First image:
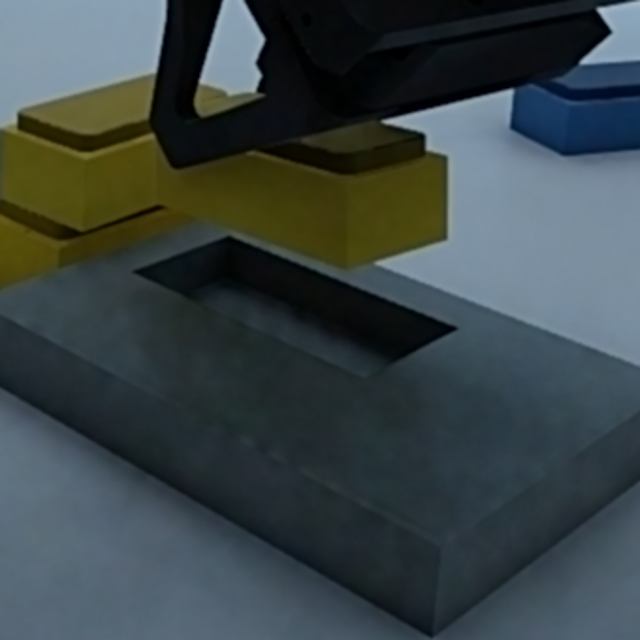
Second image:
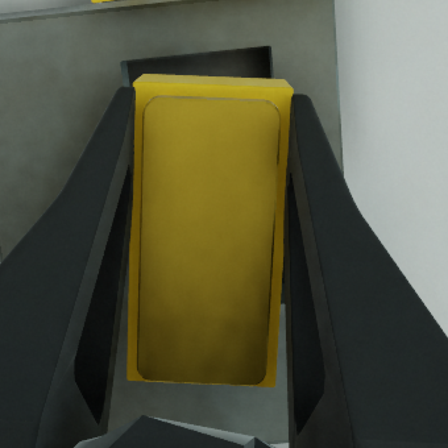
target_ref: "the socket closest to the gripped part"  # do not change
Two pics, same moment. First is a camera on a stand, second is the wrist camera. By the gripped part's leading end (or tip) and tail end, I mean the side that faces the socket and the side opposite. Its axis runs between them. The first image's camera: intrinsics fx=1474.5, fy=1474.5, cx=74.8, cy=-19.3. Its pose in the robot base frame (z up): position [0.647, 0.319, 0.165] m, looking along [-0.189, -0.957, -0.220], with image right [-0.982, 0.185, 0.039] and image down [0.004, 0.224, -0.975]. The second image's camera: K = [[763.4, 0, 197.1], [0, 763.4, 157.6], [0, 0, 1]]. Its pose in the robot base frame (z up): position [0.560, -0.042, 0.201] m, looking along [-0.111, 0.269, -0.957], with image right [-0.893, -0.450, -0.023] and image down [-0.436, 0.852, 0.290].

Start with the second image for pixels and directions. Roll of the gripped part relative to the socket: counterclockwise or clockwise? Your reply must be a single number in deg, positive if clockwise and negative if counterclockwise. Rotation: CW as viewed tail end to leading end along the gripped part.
8
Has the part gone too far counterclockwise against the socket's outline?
No
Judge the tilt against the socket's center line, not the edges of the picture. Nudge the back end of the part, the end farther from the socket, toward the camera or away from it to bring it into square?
Away from it
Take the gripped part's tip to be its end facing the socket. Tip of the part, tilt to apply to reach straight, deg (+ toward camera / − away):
6°
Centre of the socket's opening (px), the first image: [289, 299]
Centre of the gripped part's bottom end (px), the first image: [294, 221]
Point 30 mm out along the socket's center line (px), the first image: [298, 177]
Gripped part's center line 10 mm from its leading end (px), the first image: [294, 178]
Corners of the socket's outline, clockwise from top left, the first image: [130, 271], [229, 235], [460, 328], [364, 378]
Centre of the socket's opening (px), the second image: [209, 187]
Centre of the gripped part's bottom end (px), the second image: [208, 215]
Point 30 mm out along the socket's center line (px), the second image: [208, 233]
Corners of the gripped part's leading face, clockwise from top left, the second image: [142, 73], [285, 79], [269, 348], [136, 342]
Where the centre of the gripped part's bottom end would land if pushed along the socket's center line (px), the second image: [208, 187]
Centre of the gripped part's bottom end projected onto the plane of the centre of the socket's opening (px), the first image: [288, 299]
